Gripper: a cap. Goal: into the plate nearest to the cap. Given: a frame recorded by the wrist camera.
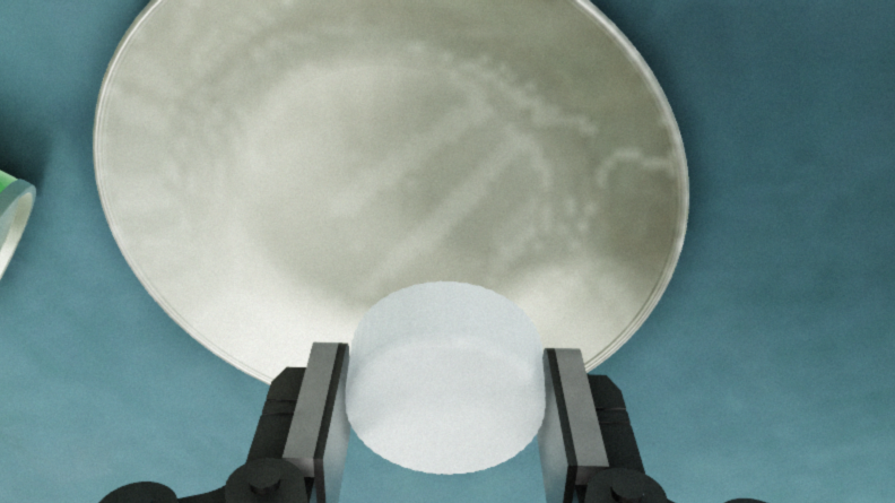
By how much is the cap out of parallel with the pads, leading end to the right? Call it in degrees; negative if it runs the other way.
1
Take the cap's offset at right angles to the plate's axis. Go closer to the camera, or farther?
Closer.
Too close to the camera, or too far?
Too far.
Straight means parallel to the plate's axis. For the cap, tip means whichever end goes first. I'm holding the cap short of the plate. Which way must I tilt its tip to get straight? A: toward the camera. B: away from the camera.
A
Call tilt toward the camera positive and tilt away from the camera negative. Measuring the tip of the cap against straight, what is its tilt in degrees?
-3°
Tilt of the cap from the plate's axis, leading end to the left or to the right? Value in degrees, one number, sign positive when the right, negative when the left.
-3
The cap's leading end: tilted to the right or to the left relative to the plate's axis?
left
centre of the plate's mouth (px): x=384, y=228
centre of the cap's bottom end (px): x=446, y=354
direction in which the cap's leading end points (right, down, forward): [0.04, -0.66, 0.75]
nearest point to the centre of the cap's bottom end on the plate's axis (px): x=364, y=318
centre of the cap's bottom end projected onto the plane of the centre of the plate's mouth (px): x=457, y=263
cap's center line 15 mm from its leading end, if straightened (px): x=439, y=409
